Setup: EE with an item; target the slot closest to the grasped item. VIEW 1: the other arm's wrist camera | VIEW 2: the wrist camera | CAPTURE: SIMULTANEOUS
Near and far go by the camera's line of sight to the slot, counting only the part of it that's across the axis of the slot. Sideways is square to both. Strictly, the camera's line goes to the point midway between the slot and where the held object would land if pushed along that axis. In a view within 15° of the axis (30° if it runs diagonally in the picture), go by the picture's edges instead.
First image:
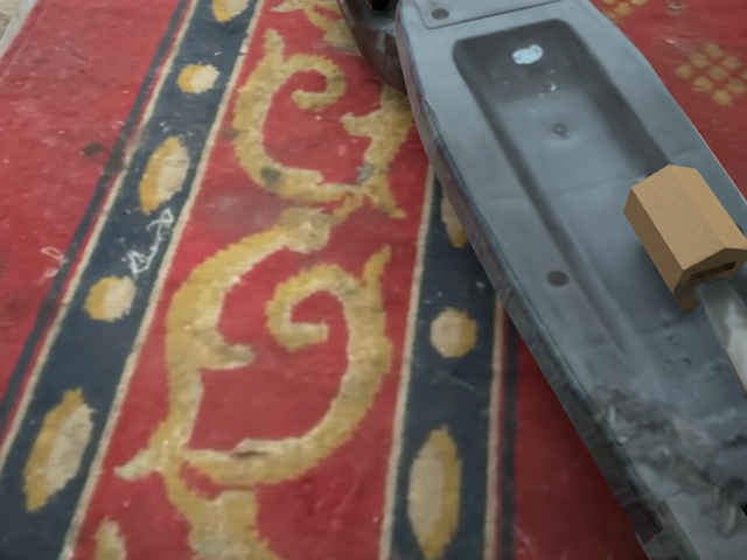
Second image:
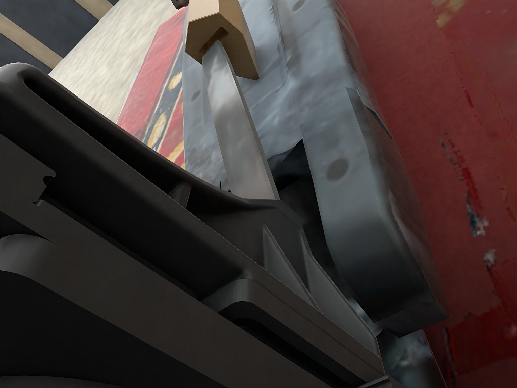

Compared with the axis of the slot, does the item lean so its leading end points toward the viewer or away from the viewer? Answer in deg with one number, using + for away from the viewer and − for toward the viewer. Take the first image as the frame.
-10
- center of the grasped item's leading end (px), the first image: [709, 281]
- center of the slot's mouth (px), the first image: [711, 271]
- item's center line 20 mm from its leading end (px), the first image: [732, 323]
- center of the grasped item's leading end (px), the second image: [211, 49]
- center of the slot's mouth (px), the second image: [213, 42]
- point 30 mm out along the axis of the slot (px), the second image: [213, 68]
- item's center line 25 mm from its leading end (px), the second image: [218, 75]
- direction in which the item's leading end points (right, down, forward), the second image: [-0.23, -0.78, 0.58]
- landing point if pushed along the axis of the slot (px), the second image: [211, 46]
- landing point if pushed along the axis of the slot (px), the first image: [705, 274]
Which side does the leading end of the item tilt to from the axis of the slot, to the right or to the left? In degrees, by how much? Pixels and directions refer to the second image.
9° left
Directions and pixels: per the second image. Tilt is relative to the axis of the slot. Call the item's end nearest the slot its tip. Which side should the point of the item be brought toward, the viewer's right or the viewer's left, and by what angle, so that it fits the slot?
The viewer's right, 9°
